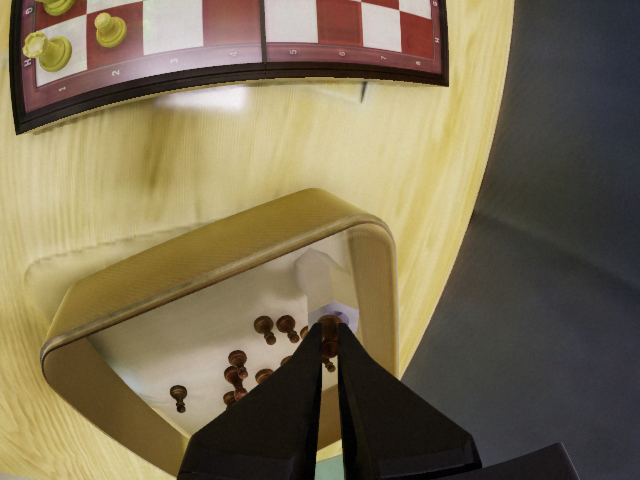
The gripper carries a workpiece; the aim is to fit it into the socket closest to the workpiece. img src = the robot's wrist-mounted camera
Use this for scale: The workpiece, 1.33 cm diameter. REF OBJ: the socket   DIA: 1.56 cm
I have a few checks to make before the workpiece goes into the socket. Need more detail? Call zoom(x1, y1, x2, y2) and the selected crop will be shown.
zoom(260, 250, 400, 390)
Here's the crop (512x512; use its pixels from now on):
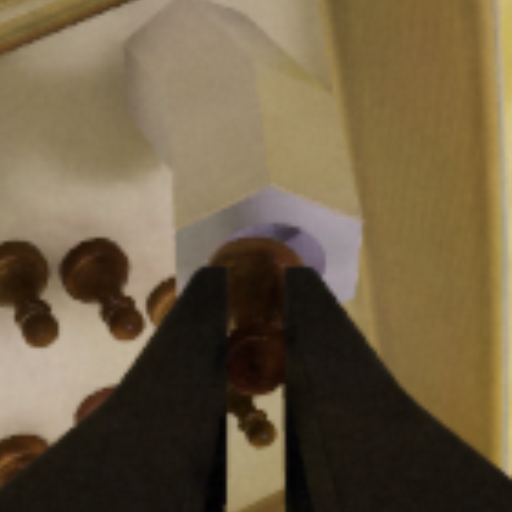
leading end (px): [254, 280]
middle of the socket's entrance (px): [268, 266]
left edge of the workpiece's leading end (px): [200, 284]
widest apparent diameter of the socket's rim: 116 px
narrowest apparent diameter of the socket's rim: 82 px
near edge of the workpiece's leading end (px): [250, 233]
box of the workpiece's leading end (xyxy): [200, 233, 308, 324]
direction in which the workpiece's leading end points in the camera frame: [0.03, -0.27, 0.96]
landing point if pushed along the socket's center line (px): [248, 223]

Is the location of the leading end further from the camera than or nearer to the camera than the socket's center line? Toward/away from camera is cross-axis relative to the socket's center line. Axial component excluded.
nearer

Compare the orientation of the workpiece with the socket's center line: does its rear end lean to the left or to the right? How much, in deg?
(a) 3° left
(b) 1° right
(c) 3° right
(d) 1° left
a

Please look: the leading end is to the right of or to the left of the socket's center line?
left

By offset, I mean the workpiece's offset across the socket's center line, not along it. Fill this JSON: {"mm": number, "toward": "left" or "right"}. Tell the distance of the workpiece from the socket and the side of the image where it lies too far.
{"mm": 1.9, "toward": "left"}

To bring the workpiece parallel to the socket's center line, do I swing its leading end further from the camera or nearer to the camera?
nearer
